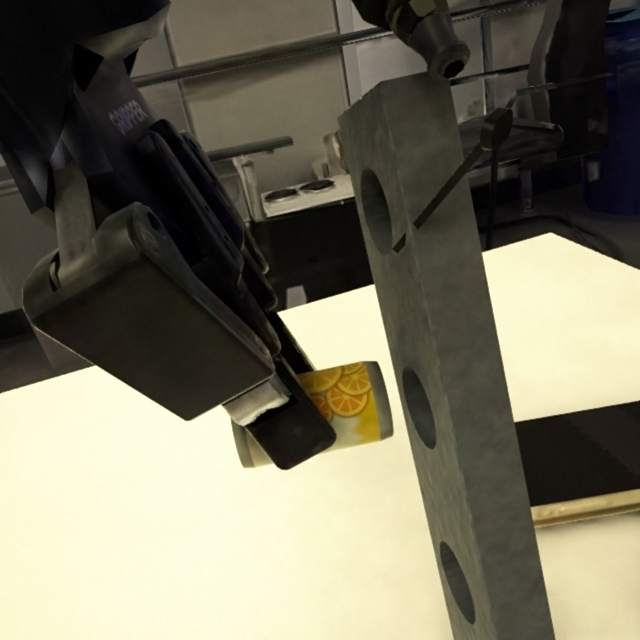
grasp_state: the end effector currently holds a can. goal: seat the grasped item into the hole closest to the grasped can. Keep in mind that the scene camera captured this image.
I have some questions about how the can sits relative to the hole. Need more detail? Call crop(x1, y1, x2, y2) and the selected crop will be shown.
crop(150, 180, 500, 530)
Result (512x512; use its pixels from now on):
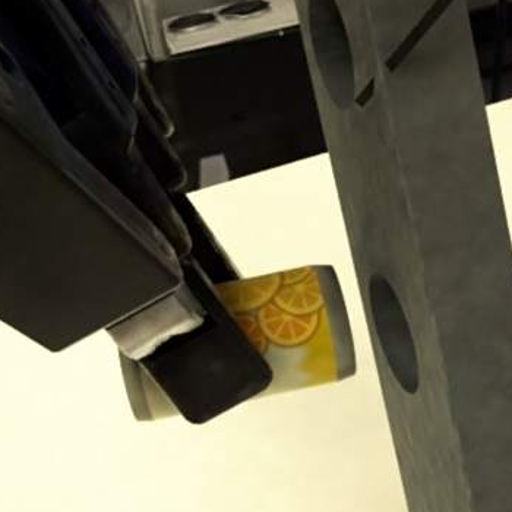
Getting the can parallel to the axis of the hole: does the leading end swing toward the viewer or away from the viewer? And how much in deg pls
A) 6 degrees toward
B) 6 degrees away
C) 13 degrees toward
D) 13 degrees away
B
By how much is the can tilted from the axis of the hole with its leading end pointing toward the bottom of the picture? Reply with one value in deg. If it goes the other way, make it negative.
+5
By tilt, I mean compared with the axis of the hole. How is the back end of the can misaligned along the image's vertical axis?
Tilted up
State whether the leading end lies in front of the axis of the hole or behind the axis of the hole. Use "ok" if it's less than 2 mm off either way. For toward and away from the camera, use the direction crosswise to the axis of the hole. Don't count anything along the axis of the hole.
behind
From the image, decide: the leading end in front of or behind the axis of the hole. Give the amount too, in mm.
behind, 3.1 mm
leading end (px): (343, 319)
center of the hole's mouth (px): (392, 332)
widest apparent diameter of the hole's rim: 128 px
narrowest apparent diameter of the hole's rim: 32 px
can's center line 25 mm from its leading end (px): (237, 341)
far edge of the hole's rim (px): (378, 336)
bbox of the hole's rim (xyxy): [369, 272, 418, 394]
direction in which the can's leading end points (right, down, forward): [0.98, -0.20, 0.03]
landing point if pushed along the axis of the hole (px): (381, 307)
